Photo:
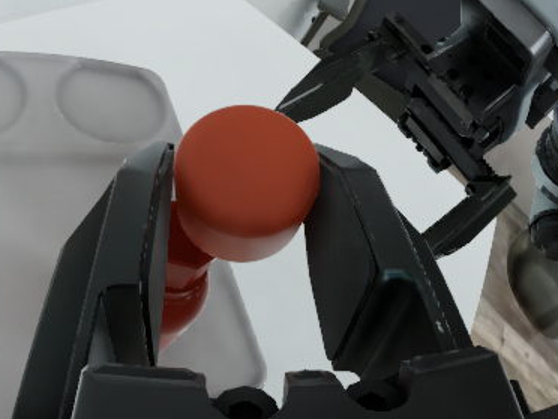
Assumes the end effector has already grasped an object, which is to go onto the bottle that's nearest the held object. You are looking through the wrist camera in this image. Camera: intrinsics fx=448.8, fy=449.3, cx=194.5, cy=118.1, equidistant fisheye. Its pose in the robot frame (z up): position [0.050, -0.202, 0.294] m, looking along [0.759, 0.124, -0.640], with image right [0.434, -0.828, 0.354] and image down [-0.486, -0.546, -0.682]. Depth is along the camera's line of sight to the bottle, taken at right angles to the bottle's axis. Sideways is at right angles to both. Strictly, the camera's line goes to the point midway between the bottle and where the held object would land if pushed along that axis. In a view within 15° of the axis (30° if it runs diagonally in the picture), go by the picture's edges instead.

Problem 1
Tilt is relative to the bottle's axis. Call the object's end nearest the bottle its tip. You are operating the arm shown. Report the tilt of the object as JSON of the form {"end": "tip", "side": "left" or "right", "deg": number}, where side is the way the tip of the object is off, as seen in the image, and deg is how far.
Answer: {"end": "tip", "side": "right", "deg": 11}
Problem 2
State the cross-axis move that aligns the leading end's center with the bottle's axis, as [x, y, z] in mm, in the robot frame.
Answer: [10.3, 6.7, 0.0]
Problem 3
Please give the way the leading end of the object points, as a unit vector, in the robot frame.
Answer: [0.35, -0.21, -0.91]
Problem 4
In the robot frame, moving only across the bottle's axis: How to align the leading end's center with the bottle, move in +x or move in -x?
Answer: +x
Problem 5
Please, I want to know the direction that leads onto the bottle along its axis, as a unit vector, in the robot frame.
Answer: [0.00, 0.00, -1.00]
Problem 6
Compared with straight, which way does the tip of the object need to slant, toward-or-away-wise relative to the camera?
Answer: Toward the camera
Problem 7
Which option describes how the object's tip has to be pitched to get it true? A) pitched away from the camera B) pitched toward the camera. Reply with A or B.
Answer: B
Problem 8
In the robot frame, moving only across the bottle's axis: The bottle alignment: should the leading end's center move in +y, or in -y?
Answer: +y
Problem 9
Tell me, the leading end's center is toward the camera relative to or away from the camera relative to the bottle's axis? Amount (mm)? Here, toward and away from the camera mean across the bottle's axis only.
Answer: Toward, 10.0 mm
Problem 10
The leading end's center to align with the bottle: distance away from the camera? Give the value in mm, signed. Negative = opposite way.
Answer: +10.0
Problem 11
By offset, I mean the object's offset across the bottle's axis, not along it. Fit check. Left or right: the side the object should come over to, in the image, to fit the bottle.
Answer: Left
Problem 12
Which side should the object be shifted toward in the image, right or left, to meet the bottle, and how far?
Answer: Left, 7.1 mm
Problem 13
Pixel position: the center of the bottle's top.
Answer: (185, 233)
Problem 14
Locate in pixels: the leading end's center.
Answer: (240, 202)
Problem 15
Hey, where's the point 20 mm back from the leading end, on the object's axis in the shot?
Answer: (249, 161)
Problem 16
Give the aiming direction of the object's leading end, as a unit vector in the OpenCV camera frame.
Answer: [0.00, 0.57, 0.82]
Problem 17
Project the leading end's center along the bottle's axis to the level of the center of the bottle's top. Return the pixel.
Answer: (188, 268)
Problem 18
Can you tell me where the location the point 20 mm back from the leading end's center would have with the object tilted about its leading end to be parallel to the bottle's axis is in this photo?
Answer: (280, 148)
